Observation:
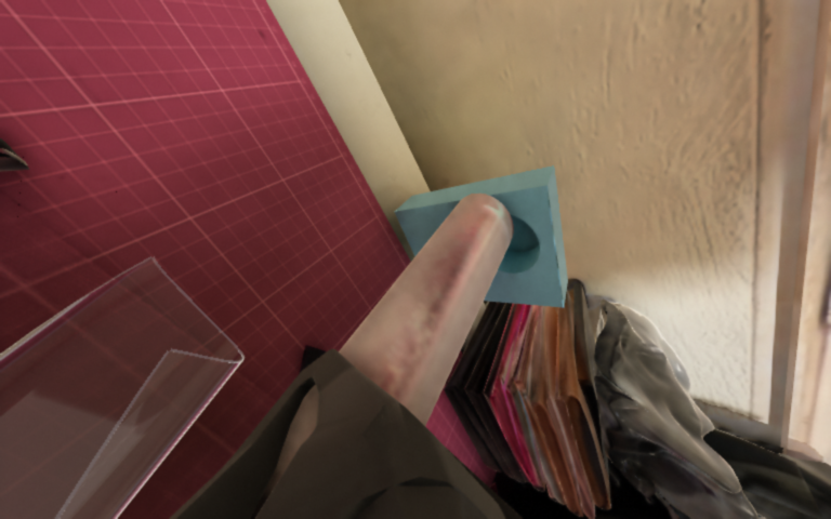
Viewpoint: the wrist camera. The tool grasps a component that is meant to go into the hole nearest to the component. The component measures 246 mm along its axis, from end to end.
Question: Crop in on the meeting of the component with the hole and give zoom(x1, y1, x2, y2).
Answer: zoom(300, 100, 630, 430)
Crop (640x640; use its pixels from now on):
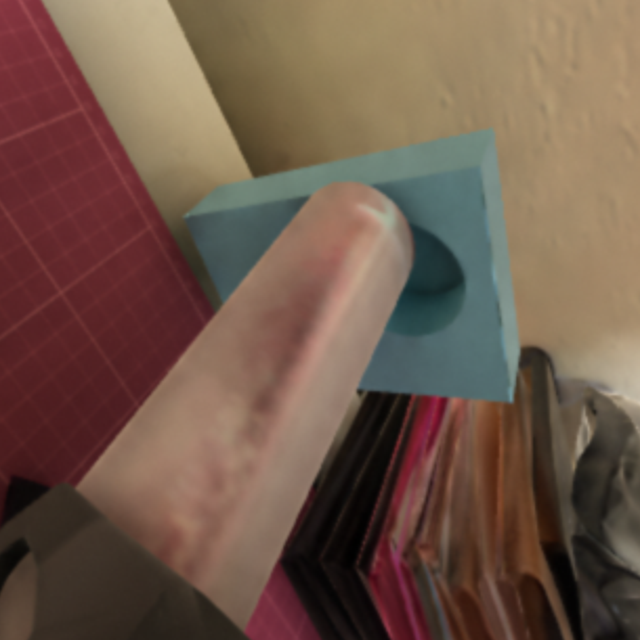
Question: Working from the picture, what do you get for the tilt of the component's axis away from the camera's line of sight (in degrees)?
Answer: 35.9 degrees
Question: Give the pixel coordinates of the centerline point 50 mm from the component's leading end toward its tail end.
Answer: (297, 336)
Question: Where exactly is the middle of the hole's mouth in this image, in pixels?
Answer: (398, 282)
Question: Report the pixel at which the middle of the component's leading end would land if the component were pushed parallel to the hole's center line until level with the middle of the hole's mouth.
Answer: (357, 238)
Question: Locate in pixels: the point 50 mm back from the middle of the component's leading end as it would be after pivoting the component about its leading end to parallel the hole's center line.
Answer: (299, 335)
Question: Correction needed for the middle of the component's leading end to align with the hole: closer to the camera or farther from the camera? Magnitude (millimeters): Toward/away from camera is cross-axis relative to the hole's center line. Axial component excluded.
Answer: Farther, 9.4 mm
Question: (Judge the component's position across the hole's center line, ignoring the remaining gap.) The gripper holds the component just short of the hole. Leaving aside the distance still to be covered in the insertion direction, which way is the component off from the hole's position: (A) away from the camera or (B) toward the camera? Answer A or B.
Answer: B
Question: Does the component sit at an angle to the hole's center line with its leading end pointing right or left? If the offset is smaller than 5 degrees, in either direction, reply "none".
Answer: none
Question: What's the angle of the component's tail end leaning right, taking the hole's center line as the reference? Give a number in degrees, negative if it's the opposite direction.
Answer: -0.5
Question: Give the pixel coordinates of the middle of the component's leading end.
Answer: (355, 241)
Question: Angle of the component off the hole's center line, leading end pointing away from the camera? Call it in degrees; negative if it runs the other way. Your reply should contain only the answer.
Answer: -0.6
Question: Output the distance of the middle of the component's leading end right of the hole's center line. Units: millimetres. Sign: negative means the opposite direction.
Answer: -18.7
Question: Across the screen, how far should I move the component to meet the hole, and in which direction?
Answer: 18.7 mm to the right
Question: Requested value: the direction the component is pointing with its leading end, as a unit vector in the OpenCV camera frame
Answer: [0.49, -0.60, 0.63]
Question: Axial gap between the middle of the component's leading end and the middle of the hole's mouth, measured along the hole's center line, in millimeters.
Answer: 2.1 mm
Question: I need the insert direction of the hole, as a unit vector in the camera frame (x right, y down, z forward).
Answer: [0.48, -0.60, 0.64]
